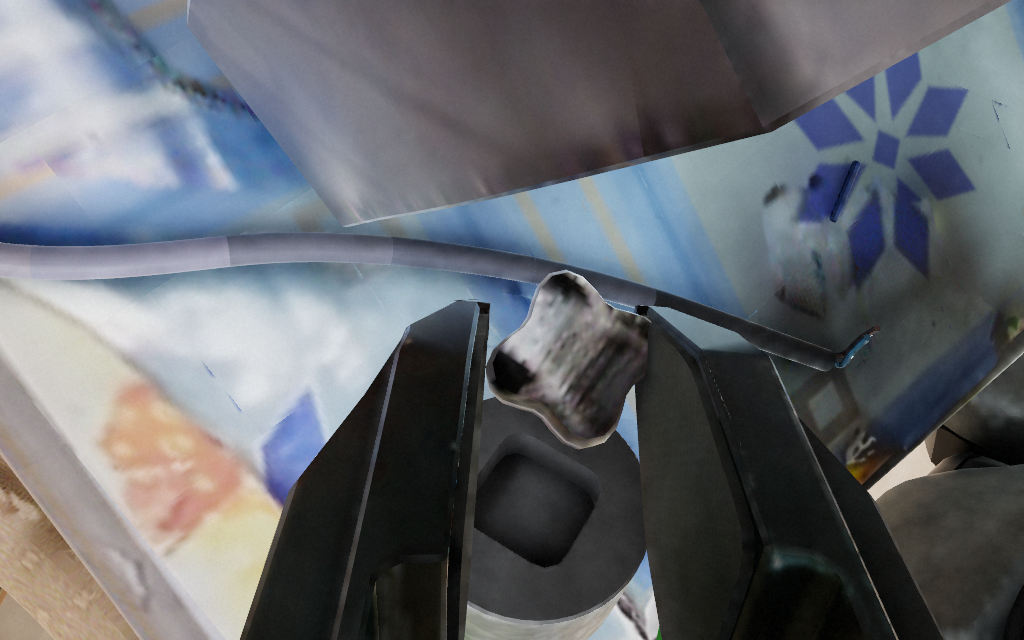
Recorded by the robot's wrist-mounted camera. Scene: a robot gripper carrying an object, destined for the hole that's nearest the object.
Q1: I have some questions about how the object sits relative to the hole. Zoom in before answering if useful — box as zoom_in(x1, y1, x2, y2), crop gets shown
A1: zoom_in(270, 140, 730, 600)
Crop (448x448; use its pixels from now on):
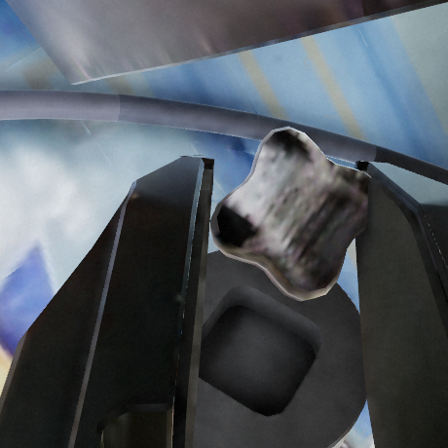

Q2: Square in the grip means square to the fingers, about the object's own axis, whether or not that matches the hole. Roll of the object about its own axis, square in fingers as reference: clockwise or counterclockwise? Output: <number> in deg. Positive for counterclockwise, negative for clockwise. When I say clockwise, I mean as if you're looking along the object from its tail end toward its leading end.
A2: -31

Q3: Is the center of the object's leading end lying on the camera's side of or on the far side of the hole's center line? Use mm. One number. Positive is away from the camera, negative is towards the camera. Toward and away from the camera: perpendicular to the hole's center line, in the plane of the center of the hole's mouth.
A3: 7.3

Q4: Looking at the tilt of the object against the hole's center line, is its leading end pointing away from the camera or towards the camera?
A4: away

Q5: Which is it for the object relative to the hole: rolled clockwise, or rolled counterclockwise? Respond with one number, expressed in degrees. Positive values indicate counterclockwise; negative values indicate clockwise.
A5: -1
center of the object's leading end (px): (290, 221)
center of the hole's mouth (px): (255, 347)
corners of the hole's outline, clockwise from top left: (237, 277), (331, 332), (275, 426), (176, 363)
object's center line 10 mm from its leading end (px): (297, 211)
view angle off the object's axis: 10 deg
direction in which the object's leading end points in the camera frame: [-0.03, 0.20, 0.98]
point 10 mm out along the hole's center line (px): (262, 321)
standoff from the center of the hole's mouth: 28.1 mm
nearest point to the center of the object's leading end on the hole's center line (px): (276, 263)
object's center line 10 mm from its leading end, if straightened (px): (300, 181)
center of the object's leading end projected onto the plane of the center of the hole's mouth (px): (266, 309)
